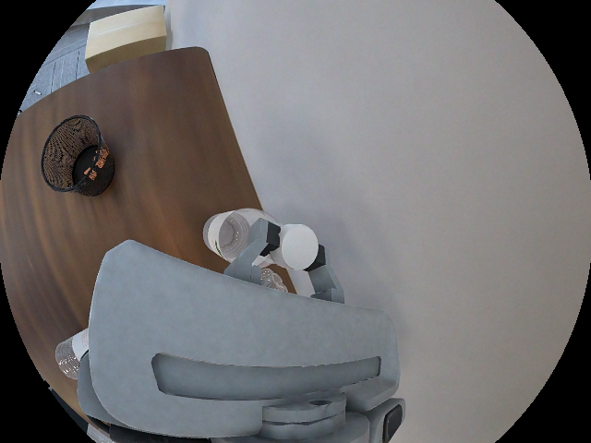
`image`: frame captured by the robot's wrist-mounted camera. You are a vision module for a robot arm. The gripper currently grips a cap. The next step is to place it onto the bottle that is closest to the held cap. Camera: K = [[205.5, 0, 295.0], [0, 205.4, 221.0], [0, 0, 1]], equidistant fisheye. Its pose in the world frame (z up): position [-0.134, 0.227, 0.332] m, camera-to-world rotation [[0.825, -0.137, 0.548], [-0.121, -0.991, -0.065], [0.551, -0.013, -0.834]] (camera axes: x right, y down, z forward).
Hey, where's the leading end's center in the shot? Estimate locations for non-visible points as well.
[286, 245]
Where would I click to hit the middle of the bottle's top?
[275, 243]
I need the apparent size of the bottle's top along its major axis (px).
41 px
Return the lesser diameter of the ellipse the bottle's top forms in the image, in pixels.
36 px
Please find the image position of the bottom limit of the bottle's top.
[271, 263]
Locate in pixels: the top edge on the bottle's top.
[278, 222]
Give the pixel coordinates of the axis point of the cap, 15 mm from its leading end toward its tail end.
[298, 247]
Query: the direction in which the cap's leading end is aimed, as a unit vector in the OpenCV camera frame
[-0.55, 0.03, 0.84]
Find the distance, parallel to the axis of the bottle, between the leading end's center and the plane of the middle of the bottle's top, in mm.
16.5 mm
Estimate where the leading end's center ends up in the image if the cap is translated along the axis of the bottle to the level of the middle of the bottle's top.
[276, 244]
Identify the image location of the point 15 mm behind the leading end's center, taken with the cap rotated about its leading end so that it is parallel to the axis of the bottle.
[298, 247]
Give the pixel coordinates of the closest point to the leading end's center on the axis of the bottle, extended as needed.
[286, 245]
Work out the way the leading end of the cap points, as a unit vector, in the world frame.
[0.00, -0.02, -1.00]
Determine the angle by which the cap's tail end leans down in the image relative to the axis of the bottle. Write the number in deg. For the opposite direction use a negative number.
-1
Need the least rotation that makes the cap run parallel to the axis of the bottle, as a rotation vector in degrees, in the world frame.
[1, 0, 0]
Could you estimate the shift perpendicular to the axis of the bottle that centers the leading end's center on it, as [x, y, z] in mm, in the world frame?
[-0.5, 0.6, 0.0]
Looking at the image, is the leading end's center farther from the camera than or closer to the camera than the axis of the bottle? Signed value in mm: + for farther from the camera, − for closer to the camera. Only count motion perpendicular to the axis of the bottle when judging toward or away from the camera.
0.7
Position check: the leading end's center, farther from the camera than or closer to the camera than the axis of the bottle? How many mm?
farther, 0.7 mm
